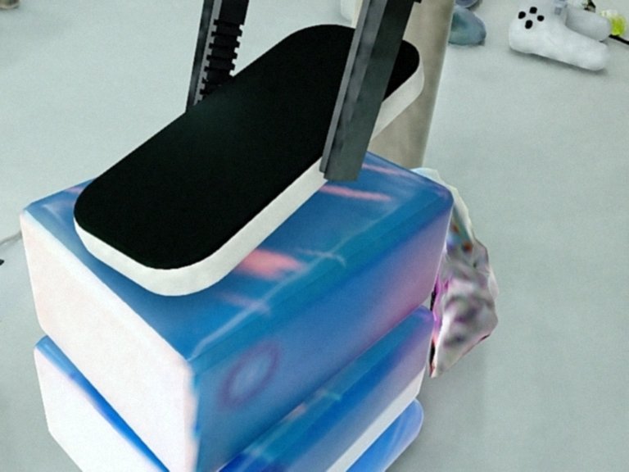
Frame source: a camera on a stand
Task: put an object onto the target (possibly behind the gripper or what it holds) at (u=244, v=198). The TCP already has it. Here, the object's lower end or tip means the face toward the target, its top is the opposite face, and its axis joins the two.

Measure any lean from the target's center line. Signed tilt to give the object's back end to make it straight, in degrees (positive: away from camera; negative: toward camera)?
+8.6°
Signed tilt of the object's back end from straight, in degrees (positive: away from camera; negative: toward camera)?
-8.6°
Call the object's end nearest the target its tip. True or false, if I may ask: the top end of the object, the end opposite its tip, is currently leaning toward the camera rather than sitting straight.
True
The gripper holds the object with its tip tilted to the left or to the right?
The tip is tilted to the right.
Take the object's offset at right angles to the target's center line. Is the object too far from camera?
No
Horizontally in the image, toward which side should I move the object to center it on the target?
The left.
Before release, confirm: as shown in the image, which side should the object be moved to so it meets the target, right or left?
Left
